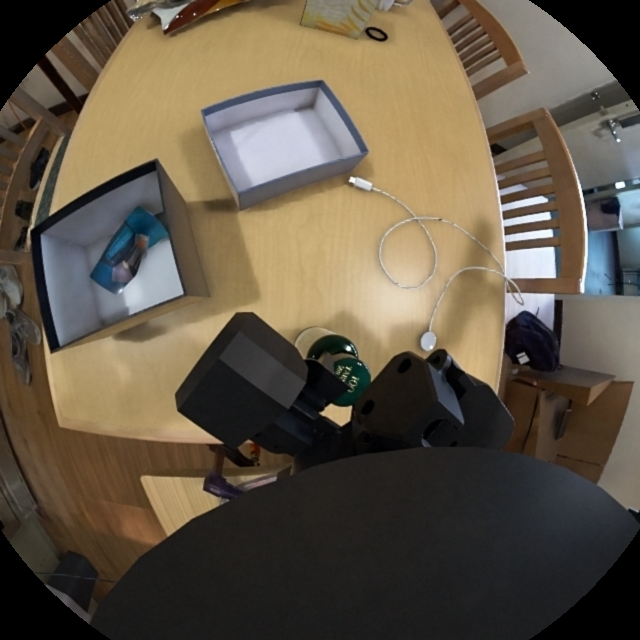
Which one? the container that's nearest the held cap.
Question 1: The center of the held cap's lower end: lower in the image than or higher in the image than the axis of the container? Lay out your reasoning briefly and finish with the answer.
Leading end at x=340, y=376, container at x=342, y=368
Gap along the axis ≈ 3.3 mm
Pushed straight on, it lands at x=339, y=375
Its miss has a component of 6.8 px down in the image
Scale that way ≈ 1.16 px/mm
Offset = 6.8 / 1.16 = 5.9 mm
=> Lower
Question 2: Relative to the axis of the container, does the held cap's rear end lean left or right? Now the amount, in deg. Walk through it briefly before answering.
Leading end at x=340, y=376
10 mm back along its center line: x=344, y=380
If it were straight, that would be at x=344, y=380
The difference has a component of 0.0 px left
At about 1.22 px/mm, that's 0.0 / 1.22 = 0.0 mm
Its rear end leans asin(0.0 / 10) = 0° that way
=> 0 deg
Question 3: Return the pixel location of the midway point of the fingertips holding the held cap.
x=341, y=371
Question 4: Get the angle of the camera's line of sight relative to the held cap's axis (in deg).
26
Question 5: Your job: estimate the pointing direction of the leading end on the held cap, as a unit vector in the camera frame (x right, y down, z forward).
[-0.25, -0.09, 0.97]
